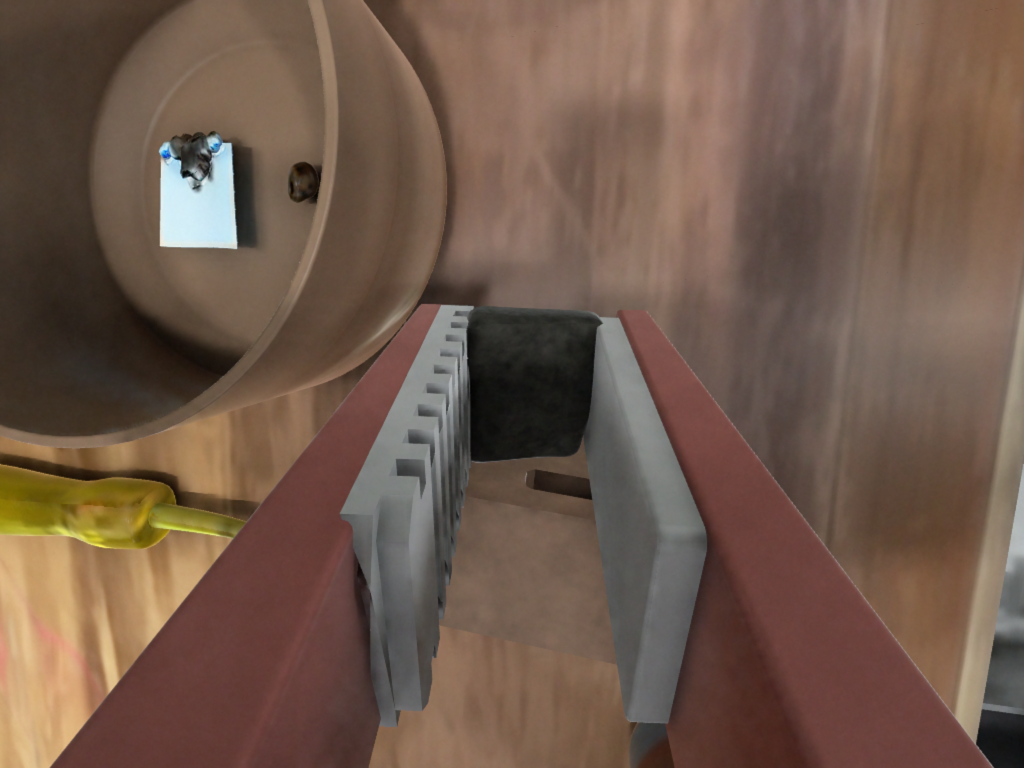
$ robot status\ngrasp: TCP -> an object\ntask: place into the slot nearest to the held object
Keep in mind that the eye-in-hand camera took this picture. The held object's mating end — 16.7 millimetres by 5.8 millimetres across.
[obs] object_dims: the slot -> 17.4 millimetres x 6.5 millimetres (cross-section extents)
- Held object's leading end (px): (522, 454)
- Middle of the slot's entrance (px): (577, 486)
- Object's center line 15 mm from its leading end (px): (534, 359)
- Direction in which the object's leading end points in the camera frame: [-0.09, 0.85, 0.53]
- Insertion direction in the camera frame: [-0.10, 0.93, 0.36]
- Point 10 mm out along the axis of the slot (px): (586, 431)
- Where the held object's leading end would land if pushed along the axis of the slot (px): (514, 520)
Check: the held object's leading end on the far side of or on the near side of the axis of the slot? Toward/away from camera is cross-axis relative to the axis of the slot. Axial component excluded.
Near side
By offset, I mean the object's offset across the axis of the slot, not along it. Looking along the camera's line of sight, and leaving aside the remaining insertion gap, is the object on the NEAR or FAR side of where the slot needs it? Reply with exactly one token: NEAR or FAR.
NEAR
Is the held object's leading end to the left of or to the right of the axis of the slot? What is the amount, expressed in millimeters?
8.8 mm left
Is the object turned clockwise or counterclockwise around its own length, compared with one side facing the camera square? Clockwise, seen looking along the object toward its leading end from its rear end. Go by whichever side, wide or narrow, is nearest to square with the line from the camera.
Counterclockwise
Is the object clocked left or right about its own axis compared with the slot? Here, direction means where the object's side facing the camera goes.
Right
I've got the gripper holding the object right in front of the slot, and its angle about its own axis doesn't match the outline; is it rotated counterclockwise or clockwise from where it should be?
It's rotated 20° counterclockwise from where it should be.
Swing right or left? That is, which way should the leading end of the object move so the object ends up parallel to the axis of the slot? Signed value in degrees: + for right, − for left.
1
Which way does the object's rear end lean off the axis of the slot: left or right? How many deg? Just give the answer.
1° right
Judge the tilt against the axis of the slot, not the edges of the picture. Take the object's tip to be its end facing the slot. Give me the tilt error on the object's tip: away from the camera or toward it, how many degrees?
Away from the camera, 11°
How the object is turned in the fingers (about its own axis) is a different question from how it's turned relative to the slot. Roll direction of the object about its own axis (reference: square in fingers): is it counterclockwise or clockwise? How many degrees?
11° counterclockwise
